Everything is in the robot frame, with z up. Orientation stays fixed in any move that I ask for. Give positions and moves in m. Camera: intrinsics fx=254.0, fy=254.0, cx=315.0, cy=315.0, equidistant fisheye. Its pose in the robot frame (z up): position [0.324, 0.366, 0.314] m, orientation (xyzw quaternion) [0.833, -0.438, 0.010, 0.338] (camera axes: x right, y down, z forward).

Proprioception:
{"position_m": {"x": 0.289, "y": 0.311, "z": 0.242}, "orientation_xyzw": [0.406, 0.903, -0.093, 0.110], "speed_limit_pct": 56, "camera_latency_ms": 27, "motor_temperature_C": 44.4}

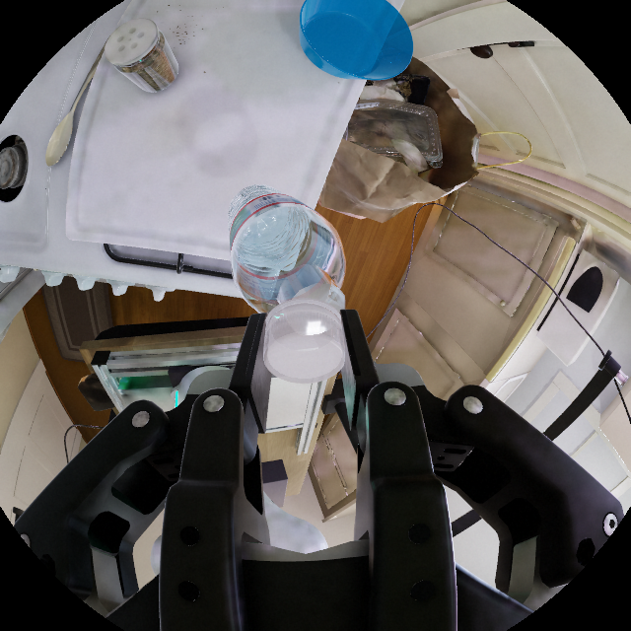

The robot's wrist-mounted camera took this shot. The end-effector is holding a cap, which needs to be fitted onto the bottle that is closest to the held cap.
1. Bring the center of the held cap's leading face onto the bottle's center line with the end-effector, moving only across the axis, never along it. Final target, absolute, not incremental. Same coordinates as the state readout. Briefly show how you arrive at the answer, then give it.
Now at {"x": 0.289, "y": 0.311, "z": 0.242}
Move by {"x": 0.006, "y": -0.005, "z": 0.000}
x: 0.289 + 0.006 = 0.295
y: 0.311 - 0.005 = 0.306
z: 0.242 + 0.000 = 0.242
Final answer: {"x": 0.295, "y": 0.306, "z": 0.242}
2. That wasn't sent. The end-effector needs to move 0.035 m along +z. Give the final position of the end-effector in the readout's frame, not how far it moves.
{"x": 0.289, "y": 0.311, "z": 0.277}
